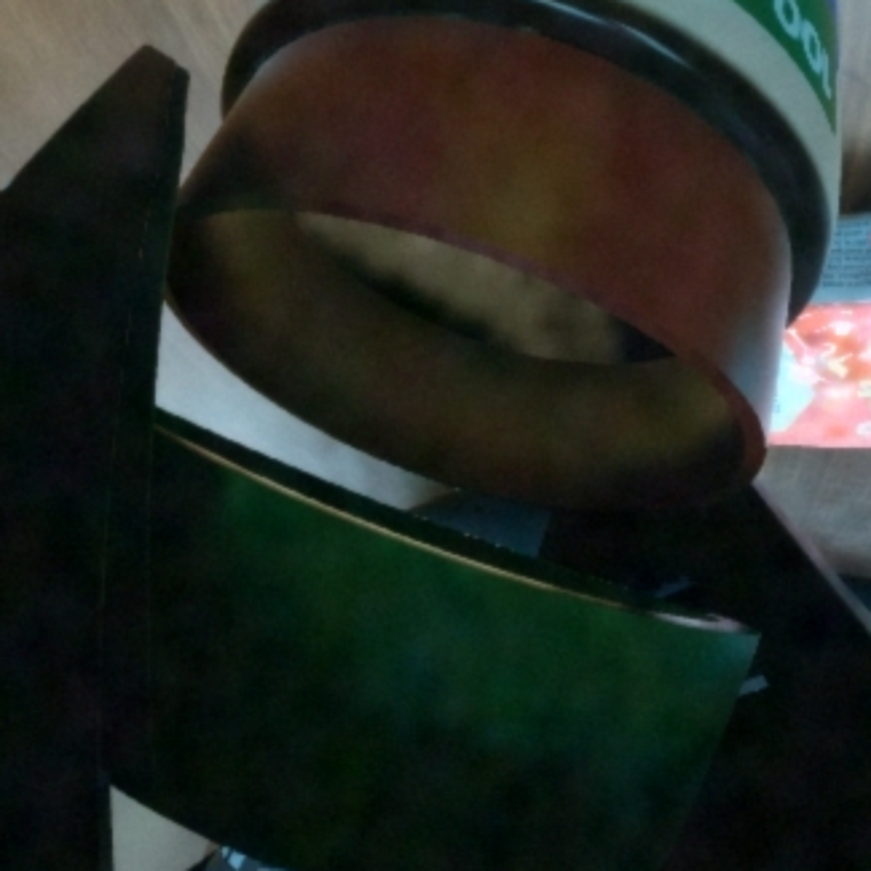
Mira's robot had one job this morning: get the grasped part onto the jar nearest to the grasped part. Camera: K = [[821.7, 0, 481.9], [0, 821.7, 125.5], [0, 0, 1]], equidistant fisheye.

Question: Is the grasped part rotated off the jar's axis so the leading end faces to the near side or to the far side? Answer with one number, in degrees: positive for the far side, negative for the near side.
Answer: -13

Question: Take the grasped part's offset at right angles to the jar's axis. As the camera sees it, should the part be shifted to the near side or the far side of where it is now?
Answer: the near side
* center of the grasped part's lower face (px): [389, 513]
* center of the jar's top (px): [437, 400]
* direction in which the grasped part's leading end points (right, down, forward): [0.34, -0.83, 0.43]
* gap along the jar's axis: 11 mm
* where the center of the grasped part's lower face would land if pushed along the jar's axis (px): [430, 408]
